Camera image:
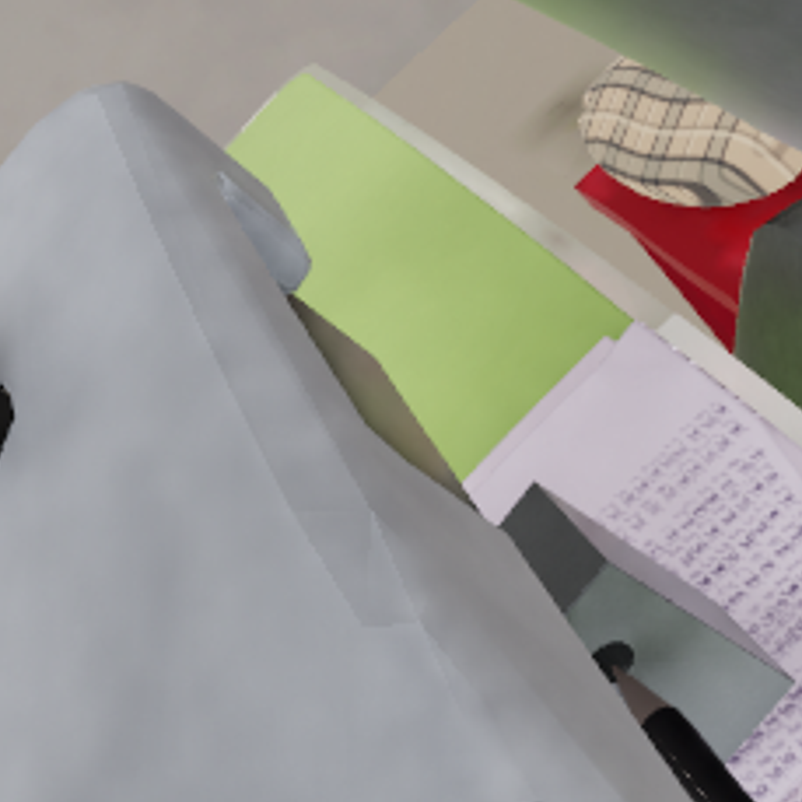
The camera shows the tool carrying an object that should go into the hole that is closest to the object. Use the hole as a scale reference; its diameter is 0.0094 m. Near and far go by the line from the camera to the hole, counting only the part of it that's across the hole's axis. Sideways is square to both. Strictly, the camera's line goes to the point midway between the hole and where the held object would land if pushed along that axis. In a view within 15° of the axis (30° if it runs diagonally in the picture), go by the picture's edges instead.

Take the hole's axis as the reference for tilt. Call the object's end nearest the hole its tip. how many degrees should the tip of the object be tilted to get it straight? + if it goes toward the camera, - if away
-3.1°
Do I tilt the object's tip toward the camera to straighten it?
No.
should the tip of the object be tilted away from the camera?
yes
